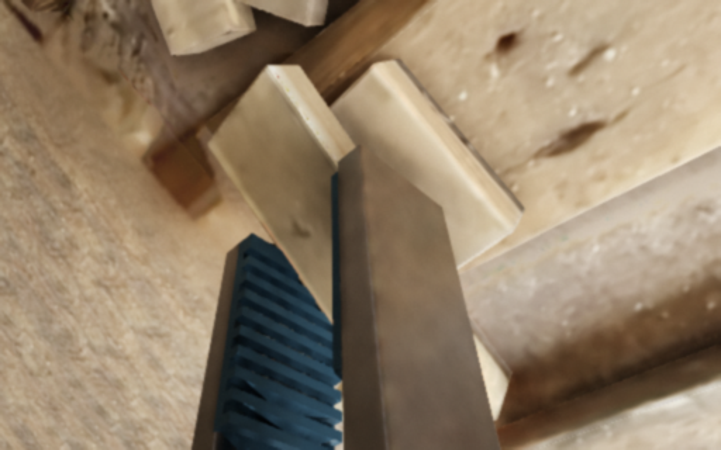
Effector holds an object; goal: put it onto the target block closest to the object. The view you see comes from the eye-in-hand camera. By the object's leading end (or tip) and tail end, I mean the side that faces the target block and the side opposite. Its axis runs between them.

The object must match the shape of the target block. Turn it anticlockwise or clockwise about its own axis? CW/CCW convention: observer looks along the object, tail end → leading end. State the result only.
Anticlockwise

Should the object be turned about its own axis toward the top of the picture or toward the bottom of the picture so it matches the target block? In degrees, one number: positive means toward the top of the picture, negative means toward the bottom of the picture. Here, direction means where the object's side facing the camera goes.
3

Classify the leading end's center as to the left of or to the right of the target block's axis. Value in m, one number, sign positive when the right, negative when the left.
-0.014

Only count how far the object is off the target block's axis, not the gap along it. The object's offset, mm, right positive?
-14 mm

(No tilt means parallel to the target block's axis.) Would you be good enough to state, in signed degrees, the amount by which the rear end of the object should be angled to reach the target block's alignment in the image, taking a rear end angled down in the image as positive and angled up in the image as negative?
+5°

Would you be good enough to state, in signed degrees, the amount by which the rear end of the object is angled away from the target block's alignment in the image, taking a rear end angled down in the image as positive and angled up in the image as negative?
-5°

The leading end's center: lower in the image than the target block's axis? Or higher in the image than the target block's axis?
Lower

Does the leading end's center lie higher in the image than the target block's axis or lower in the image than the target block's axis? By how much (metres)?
0.005 m lower

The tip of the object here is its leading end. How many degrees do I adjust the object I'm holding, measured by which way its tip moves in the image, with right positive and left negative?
-2°

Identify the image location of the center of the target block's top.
(401, 181)

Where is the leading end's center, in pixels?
(334, 197)

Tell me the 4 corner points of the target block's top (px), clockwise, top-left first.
(373, 58), (517, 231), (426, 293), (296, 137)

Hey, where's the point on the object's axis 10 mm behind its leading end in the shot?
(311, 207)

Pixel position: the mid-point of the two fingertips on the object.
(331, 235)

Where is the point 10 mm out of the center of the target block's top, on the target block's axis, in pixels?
(384, 194)

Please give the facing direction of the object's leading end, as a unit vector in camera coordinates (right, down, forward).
[0.43, -0.24, 0.87]

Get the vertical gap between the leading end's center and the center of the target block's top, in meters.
0.003

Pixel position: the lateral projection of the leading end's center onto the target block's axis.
(397, 184)

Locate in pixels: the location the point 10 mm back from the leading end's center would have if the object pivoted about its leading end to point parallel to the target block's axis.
(313, 211)

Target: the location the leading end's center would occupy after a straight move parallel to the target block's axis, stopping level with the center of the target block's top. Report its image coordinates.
(339, 194)

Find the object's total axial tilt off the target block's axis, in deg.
5
